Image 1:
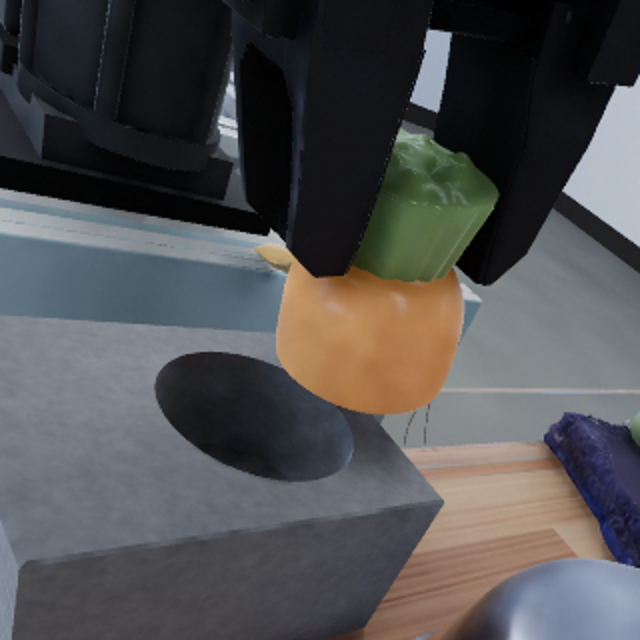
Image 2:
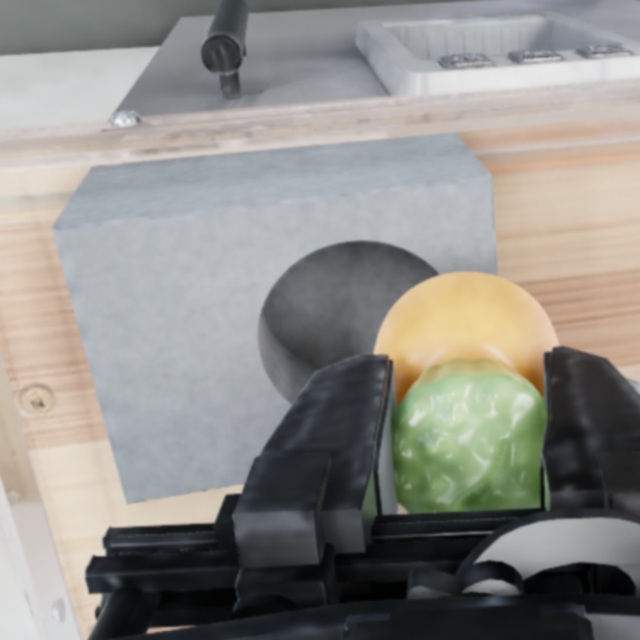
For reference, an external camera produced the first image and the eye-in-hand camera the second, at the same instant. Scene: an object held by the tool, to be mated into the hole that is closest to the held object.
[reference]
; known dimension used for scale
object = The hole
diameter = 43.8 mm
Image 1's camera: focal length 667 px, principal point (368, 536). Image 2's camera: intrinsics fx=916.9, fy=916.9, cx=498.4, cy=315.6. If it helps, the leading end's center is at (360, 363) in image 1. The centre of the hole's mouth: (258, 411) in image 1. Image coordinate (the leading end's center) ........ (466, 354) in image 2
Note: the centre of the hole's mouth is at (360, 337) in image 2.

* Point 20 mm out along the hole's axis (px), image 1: (288, 329)
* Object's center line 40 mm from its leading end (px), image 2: (468, 458)
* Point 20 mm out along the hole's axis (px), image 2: (370, 379)
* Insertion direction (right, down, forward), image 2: [-0.23, -0.40, 0.89]
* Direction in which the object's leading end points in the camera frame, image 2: [-0.04, -0.40, 0.92]
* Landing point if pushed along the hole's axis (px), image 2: (454, 327)
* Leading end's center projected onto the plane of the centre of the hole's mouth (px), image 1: (337, 413)
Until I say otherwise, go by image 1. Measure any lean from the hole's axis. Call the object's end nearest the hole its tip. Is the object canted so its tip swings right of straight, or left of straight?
Right
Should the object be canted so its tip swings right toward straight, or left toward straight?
Left
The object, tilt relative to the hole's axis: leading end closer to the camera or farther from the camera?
Farther
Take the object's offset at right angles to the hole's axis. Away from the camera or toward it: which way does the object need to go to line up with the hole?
toward
